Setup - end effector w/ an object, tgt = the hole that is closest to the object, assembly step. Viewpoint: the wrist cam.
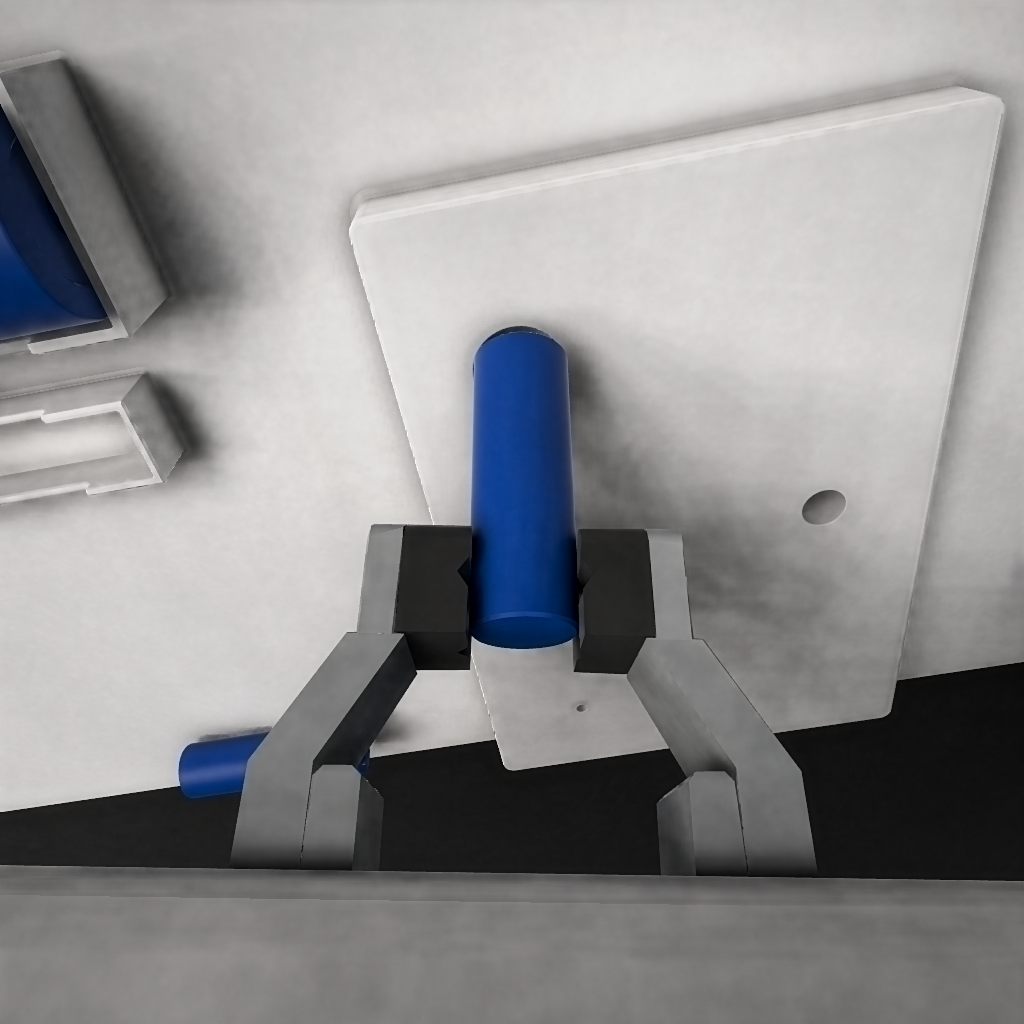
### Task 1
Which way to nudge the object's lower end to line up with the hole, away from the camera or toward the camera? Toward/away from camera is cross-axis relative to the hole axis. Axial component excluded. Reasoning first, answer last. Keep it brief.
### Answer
Leading end at (520, 360), hole at (519, 370)
Gap along the axis ≈ 6.3 mm
Pushed straight in, it lands at (518, 346)
Its miss has a component of 24.5 px toward the camera
Scale that way ≈ 5.11 px/mm
Offset = 24.5 / 5.11 = 4.8 mm
Final answer: away
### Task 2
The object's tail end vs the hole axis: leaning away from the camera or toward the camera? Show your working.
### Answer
Leading end at (520, 360)
30 mm back along its center line: (522, 515)
If it were straight, that would be at (532, 450)
The difference has a component of 76.0 px away from the camera
At about 5.61 px/mm, that's 76.0 / 5.61 = 13.5 mm
Its tail end leans asin(13.5 / 30) = 27° that way, so its leading end points toward the camera
Final answer: away
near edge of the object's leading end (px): (514, 329)
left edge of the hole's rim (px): (473, 376)
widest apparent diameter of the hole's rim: 92 px
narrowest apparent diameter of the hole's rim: 84 px
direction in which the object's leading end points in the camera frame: [-0.01, -0.89, 0.45]
